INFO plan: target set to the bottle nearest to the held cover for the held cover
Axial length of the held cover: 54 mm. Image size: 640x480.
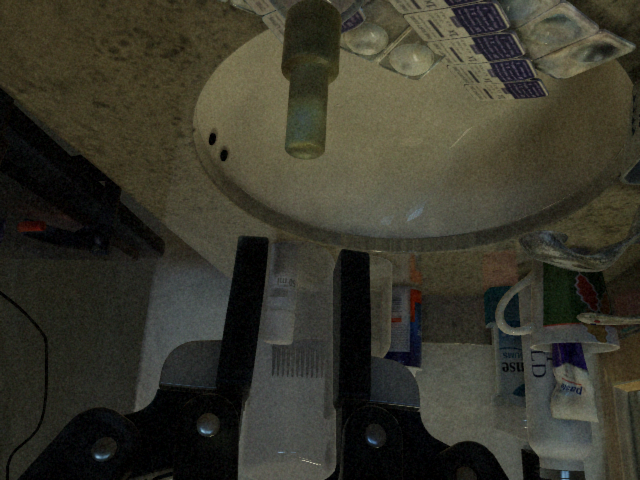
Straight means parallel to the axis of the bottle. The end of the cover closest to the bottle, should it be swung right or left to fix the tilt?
It should be swung right.

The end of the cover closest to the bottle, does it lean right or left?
It leans left.

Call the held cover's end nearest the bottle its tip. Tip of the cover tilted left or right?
Left

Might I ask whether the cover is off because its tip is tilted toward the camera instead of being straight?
No

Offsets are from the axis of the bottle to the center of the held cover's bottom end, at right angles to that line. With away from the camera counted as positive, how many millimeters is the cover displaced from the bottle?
-2.7 mm
